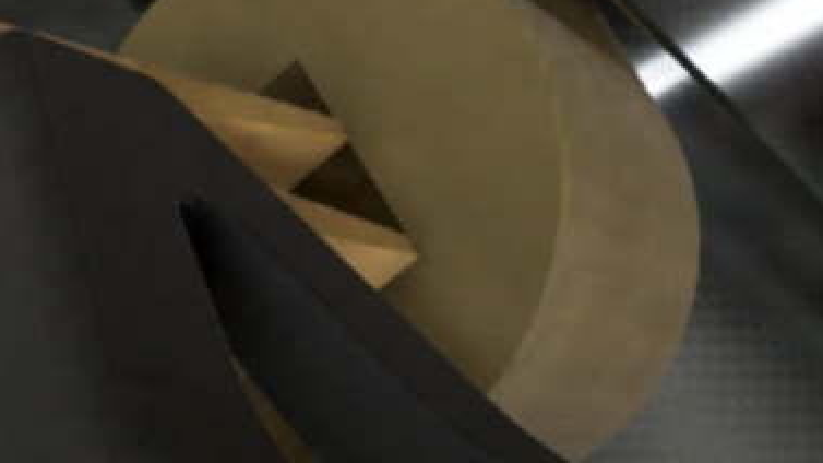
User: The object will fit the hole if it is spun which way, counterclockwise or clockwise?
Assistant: counterclockwise
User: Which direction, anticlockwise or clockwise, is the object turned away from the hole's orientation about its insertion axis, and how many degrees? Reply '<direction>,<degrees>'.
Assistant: clockwise,2
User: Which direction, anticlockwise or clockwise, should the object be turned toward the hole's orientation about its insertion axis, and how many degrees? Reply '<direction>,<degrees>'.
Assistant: anticlockwise,2
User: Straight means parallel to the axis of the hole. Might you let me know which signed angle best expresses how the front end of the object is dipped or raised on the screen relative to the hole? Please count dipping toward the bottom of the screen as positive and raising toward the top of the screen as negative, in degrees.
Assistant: -2°
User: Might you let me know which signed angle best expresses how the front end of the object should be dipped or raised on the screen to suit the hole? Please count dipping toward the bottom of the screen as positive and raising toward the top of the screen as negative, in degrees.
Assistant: +2°
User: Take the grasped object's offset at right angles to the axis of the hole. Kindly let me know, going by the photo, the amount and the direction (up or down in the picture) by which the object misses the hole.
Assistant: Down, 1 mm
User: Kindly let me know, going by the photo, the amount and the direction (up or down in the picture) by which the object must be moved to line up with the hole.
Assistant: Up, 1 mm
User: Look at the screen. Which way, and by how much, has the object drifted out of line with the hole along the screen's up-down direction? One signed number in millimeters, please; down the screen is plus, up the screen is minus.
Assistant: +1 mm
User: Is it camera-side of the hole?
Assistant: Yes.
